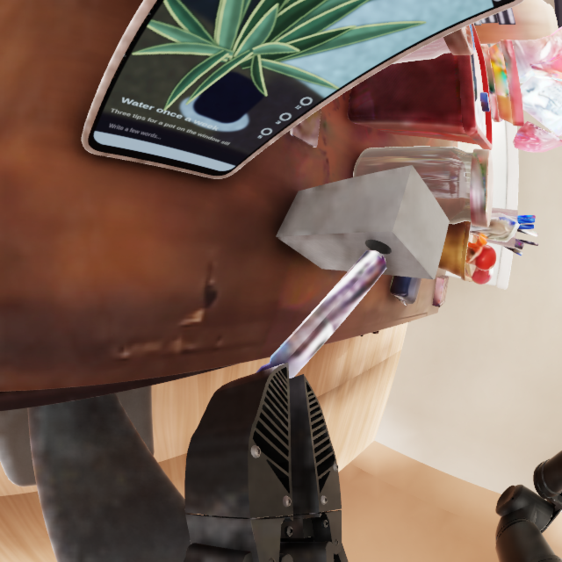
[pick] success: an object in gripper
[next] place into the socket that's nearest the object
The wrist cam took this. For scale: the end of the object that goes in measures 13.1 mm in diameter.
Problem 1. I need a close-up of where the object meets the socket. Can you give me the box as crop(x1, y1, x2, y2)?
crop(280, 200, 450, 370)
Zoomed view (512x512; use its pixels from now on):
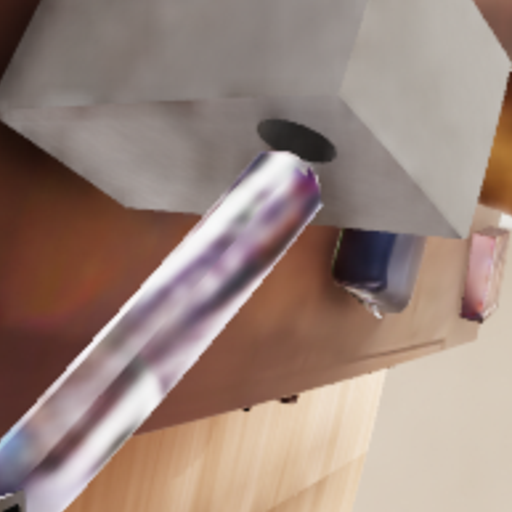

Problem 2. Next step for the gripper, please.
Tilt the object's rear end 18° right, pivoting on its leading end. Move the object 1.8 mm left. Then push it straight in.
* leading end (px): [298, 169]
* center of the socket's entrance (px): [296, 141]
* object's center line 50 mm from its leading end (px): [89, 412]
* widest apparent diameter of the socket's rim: 85 px
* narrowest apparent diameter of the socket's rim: 34 px
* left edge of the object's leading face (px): [271, 148]
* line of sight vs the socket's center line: 67°
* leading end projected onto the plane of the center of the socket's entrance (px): [306, 145]
